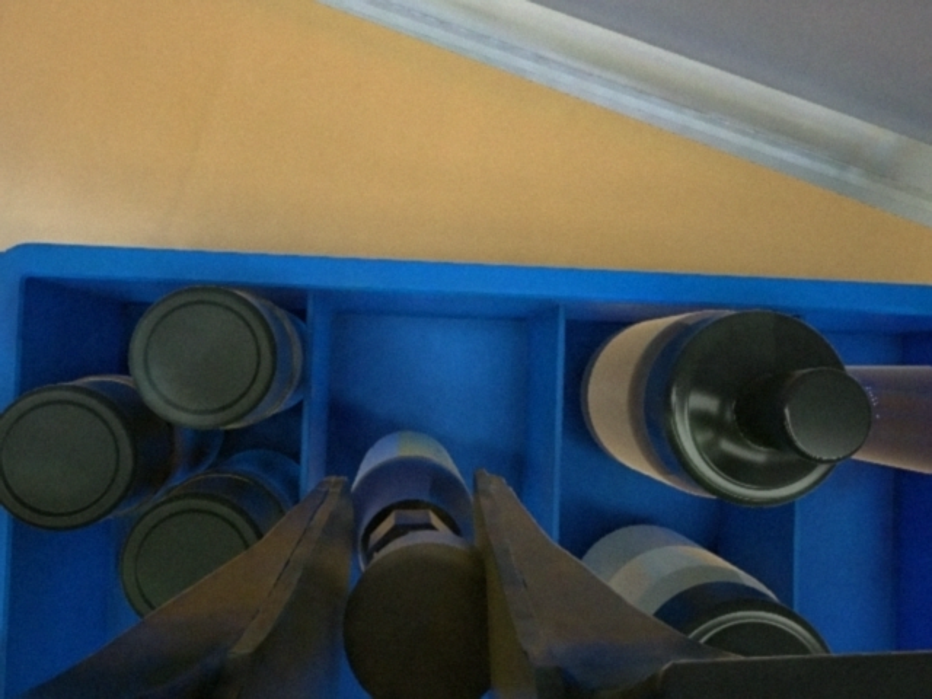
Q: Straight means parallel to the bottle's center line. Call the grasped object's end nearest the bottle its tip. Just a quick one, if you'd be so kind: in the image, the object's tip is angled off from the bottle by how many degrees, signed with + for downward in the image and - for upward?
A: +6°

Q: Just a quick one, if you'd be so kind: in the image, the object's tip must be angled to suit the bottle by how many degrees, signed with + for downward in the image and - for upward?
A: -6°

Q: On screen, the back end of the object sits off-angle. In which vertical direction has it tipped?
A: Up

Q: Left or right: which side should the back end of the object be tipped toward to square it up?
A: Right

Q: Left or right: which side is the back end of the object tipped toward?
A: Left

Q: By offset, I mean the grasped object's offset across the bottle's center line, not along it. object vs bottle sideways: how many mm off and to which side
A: 2.6 mm, right

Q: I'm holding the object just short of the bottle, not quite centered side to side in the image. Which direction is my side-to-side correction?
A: Leftward.
